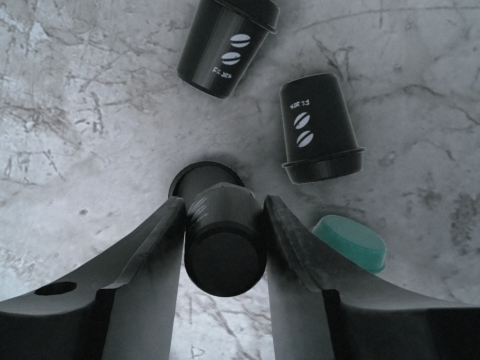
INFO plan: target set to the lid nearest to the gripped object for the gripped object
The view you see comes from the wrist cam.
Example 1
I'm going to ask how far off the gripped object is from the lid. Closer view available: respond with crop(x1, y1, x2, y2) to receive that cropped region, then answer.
crop(90, 100, 310, 320)
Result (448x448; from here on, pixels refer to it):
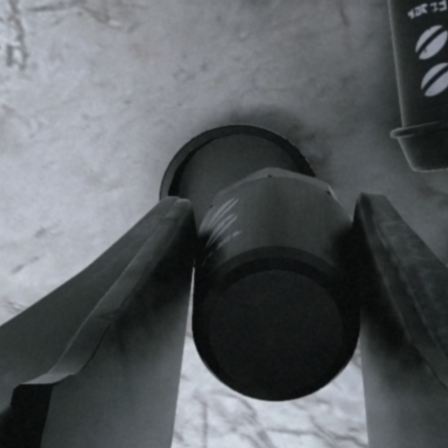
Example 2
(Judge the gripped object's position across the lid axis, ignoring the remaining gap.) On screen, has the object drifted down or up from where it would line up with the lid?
Down
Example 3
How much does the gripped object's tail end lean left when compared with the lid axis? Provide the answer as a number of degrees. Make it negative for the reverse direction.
-0.2
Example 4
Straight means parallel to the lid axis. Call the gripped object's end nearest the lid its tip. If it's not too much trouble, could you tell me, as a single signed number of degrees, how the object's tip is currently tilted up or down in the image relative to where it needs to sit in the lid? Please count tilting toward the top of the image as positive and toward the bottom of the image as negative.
+2.8°
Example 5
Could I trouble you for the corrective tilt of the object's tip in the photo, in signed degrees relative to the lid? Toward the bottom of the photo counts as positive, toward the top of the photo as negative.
+2.8°
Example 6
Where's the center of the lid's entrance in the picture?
[239, 204]
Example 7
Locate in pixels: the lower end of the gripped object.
[277, 241]
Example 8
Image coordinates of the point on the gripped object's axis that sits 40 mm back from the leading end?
[276, 329]
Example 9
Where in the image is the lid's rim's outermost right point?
[311, 204]
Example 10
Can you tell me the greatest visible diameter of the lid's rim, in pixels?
143 px
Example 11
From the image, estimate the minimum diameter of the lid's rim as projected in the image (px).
137 px
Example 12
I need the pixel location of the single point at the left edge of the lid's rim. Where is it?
[167, 205]
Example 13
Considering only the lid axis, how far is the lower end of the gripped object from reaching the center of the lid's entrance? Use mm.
Can't tell exactly from nearly end-on: probably 10 to 30 mm. A look from the side would help.
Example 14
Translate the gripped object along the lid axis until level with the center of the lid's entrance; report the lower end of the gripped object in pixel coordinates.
[278, 209]
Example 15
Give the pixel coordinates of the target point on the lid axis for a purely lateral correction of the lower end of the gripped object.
[232, 235]
